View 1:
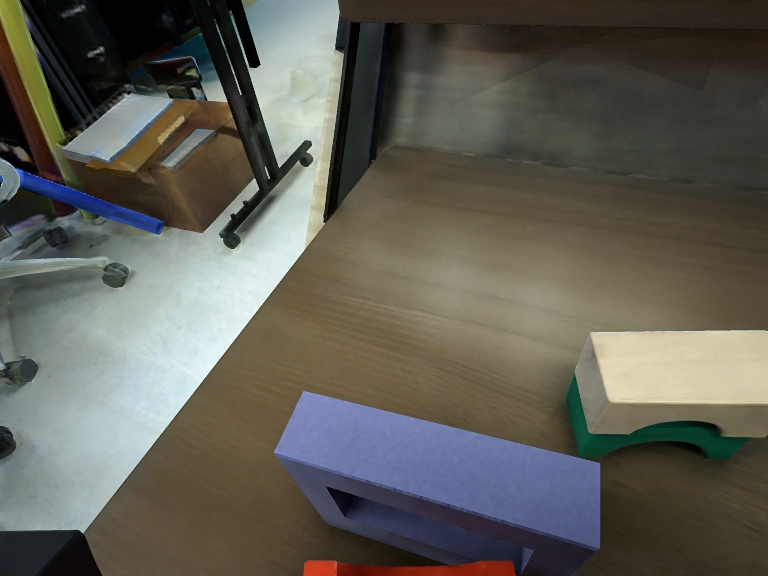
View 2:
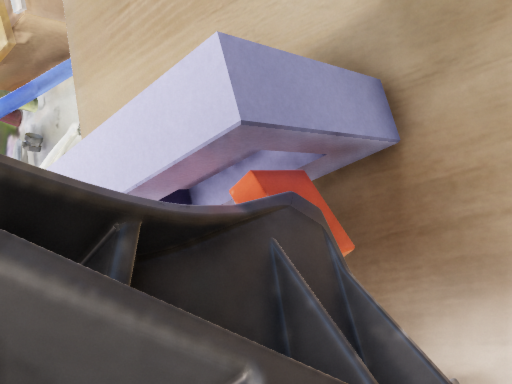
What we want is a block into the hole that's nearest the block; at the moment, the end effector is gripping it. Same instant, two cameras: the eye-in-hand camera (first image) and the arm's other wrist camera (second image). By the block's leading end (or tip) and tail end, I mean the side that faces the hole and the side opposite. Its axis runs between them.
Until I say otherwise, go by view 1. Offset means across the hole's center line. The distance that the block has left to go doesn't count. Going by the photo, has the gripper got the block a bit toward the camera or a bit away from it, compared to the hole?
A bit toward the camera, 2.1 mm.
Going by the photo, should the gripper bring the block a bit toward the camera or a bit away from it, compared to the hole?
A bit away from the camera, 2.1 mm.
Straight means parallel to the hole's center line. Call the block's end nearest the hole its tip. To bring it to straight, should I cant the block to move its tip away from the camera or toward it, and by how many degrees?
Tip away from the camera, 4°
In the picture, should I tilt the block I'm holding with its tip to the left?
No
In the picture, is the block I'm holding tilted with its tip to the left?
Yes
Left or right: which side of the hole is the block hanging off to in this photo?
left
